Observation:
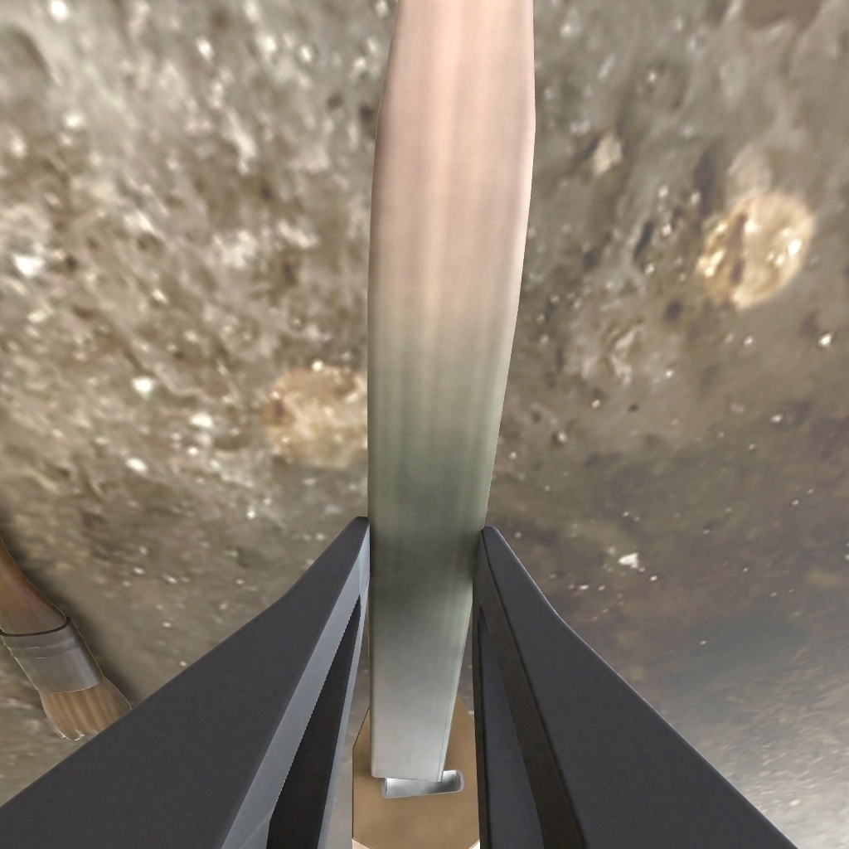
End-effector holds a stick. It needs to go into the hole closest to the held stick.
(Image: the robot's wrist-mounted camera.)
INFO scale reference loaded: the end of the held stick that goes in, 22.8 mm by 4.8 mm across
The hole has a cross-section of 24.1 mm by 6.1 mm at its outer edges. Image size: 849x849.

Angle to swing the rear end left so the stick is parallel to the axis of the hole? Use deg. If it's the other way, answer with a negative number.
1
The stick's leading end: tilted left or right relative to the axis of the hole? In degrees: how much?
Left, 1 degree
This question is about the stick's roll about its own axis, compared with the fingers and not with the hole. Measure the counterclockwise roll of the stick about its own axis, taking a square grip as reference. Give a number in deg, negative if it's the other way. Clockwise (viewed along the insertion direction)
0
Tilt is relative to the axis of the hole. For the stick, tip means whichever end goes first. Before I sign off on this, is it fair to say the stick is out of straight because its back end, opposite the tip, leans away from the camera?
No
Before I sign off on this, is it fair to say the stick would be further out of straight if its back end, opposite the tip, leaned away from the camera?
No
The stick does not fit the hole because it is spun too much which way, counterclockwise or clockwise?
clockwise
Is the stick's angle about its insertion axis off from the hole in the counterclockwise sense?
No.
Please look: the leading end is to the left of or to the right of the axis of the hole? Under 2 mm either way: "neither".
Left
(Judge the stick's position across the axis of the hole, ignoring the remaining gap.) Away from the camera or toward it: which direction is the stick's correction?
Toward the camera.
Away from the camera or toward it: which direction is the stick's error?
Away from the camera.
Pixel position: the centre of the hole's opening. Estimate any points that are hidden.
(422, 783)
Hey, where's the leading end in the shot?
(406, 773)
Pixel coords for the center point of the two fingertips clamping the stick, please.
(423, 544)
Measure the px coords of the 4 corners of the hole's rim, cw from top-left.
(384, 776), (459, 769), (462, 790), (384, 797)
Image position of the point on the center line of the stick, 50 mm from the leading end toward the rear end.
(412, 693)
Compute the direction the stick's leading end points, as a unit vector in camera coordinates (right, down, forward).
[-0.05, 0.80, 0.60]
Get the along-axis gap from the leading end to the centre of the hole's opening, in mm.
1.3 mm
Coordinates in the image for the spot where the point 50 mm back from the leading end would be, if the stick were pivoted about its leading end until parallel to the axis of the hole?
(411, 681)
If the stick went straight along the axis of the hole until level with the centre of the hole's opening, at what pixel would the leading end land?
(406, 775)
